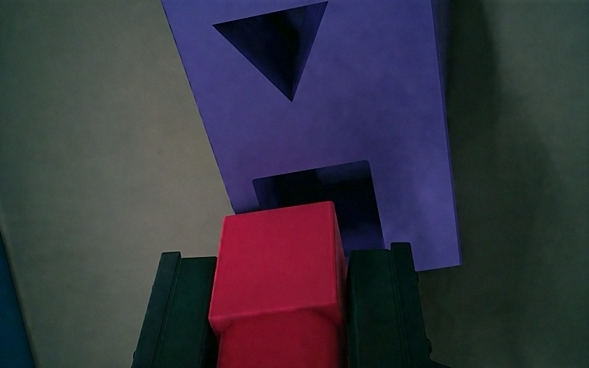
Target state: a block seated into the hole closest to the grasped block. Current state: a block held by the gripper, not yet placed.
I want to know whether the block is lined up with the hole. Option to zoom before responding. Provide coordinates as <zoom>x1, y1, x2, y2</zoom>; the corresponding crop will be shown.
<zoom>60, 48, 380, 368</zoom>
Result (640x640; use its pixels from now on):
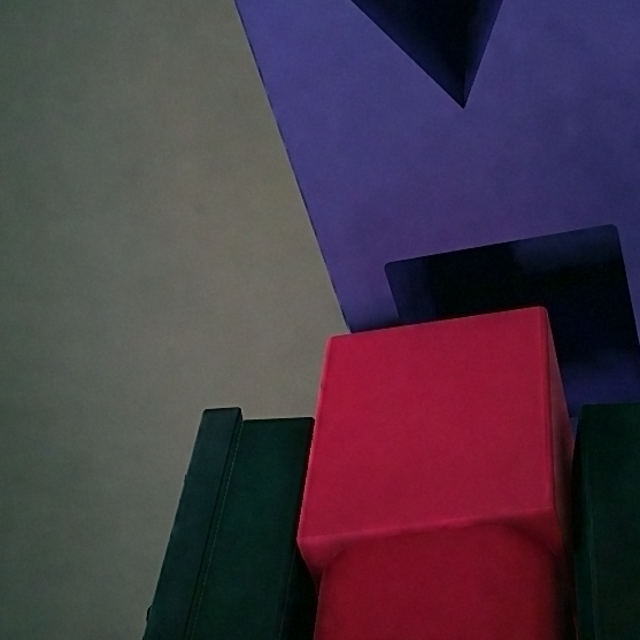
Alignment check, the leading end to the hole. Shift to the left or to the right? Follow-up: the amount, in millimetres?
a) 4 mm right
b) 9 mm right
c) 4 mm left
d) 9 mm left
b
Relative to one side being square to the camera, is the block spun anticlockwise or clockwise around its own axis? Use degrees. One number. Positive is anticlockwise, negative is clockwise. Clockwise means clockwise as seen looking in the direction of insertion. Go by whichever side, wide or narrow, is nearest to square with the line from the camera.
13
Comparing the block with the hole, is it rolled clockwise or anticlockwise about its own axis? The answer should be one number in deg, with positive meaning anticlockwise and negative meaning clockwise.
-1
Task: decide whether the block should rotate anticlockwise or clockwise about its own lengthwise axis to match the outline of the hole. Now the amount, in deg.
anticlockwise, 1 degree
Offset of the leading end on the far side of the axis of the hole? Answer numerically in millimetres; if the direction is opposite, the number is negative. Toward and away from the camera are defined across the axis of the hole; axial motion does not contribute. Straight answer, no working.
9
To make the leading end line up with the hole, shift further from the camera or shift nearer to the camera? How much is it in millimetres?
nearer, 9 mm
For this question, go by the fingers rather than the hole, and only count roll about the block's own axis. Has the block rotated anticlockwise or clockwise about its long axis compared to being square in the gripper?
anticlockwise
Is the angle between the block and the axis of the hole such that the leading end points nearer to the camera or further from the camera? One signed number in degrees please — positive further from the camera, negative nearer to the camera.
0
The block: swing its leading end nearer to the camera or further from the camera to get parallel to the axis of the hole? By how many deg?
0 degrees
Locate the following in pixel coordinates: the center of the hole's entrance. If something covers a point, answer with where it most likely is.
(521, 337)
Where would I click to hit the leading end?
(457, 405)
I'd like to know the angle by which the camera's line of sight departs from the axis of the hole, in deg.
39 degrees
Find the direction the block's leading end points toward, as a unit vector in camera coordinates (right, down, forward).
[0.02, -0.58, 0.81]
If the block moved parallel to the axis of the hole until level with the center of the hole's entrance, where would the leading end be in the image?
(458, 381)
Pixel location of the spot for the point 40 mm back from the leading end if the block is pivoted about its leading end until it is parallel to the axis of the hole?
(450, 624)
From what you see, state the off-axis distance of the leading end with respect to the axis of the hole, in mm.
13 mm
